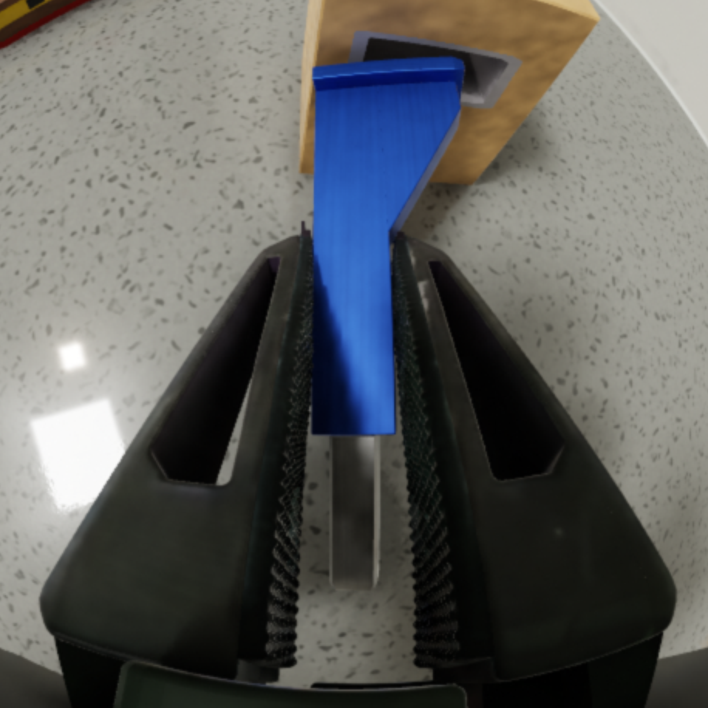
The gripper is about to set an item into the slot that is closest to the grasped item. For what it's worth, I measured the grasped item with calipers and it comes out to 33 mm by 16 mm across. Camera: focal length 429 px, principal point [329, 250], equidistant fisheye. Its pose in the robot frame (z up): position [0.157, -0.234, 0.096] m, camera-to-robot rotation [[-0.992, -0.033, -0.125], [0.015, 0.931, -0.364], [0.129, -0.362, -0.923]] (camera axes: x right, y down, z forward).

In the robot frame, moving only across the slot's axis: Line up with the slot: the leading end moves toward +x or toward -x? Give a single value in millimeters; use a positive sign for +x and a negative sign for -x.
-10.0
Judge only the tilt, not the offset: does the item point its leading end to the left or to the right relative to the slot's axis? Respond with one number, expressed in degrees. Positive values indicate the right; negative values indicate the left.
1
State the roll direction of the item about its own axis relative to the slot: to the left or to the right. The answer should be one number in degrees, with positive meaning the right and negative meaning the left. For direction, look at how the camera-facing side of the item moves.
-16
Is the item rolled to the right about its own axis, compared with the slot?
No
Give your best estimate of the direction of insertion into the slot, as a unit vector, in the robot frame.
[0.00, -1.00, 0.00]
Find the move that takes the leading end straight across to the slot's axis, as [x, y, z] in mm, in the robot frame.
[-10.0, 0.0, 2.8]
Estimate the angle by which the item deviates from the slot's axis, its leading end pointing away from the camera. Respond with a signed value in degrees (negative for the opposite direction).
-1
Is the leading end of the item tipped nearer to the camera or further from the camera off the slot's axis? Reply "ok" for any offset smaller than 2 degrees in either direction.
ok
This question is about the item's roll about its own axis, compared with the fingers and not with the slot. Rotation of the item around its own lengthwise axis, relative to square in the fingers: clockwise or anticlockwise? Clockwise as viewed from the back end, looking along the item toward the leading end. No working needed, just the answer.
Anticlockwise
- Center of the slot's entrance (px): [432, 73]
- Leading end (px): [389, 83]
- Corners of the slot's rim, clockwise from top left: [369, 37], [510, 61], [482, 104], [355, 88]
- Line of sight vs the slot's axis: 46 degrees
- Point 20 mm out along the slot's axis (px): [446, 141]
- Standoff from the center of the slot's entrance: 2.3 mm
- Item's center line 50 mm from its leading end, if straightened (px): [411, 296]
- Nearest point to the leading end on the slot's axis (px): [434, 80]
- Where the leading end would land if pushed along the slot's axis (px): [388, 75]
